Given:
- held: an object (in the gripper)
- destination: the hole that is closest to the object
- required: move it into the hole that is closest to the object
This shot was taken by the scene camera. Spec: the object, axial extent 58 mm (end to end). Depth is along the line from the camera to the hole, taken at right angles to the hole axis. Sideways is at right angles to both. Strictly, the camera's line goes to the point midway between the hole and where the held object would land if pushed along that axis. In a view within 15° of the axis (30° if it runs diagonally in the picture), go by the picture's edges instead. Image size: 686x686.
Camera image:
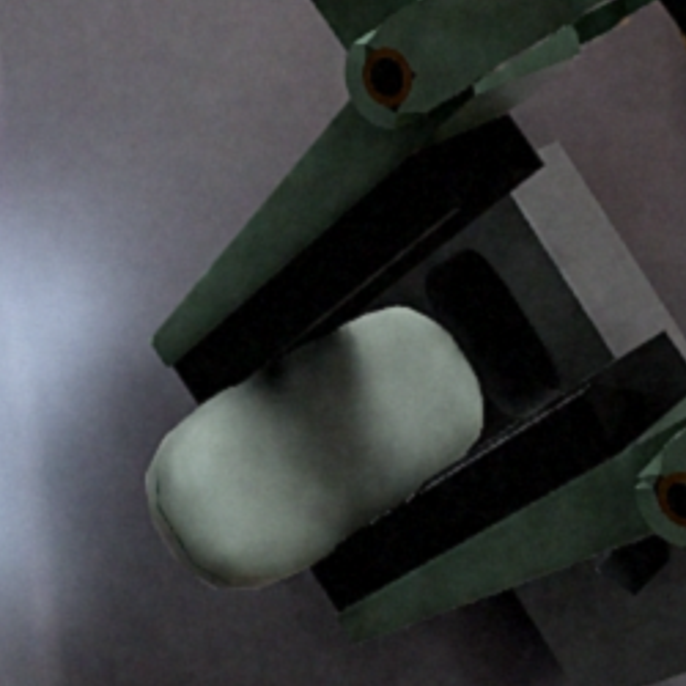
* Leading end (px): [456, 359]
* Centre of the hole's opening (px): [490, 333]
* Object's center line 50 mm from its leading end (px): [221, 506]
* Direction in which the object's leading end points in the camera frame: [0.67, -0.37, 0.64]
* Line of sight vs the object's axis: 43°
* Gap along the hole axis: 3 mm
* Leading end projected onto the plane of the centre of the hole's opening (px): [467, 352]
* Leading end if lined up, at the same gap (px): [479, 341]
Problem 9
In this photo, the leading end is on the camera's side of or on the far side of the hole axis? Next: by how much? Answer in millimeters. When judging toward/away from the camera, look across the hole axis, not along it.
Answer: Far side, 5 mm
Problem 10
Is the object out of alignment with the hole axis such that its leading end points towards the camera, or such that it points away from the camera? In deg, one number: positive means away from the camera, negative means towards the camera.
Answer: -6
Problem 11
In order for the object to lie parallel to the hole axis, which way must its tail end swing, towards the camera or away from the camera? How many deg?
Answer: Towards, 6°
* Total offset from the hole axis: 5 mm
